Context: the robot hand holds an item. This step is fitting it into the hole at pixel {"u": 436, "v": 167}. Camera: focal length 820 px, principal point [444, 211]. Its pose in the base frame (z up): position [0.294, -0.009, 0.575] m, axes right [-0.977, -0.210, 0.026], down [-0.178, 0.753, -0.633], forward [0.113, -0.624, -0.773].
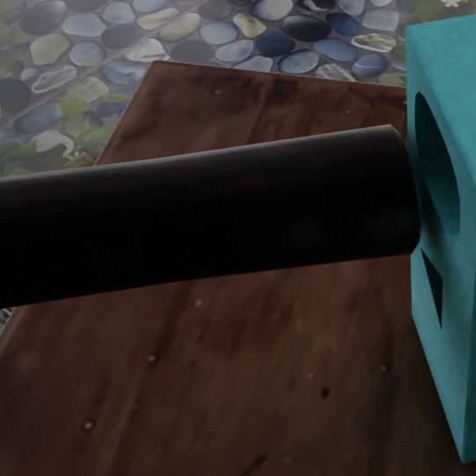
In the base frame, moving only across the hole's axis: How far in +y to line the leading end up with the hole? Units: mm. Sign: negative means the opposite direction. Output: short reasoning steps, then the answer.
Move down in the image ≈ -2.9 mm, along [-0.37, 0.66, -0.65]
Move away from the camera ≈ -19.8 mm, along [0.32, -0.57, -0.76]
y: -2.9 × 0.66 + -19.8 × -0.57 = 9.4 mm
Answer: 9.4
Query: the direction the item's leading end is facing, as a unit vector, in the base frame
[-0.90, -0.44, -0.05]
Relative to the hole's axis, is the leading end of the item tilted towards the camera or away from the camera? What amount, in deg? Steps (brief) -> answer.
If it were straight, the item would be seen about 80° from end-on
It's seen about 80° from end-on
Its back end leans 80 - 80 = 0°
Answer: 0 degrees
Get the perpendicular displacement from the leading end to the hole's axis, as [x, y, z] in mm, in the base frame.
[-5.2, 9.3, 16.9]
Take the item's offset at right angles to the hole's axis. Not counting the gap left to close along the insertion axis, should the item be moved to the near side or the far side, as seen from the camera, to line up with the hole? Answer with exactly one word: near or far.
near
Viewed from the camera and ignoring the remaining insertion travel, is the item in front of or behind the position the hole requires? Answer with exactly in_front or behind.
behind
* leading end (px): [408, 187]
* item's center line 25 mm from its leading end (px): [294, 203]
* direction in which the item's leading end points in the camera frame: [0.97, -0.14, 0.21]
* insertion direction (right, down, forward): [0.96, -0.21, 0.20]
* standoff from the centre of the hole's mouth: 2.8 mm
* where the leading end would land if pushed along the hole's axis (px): [420, 185]
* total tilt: 4 degrees
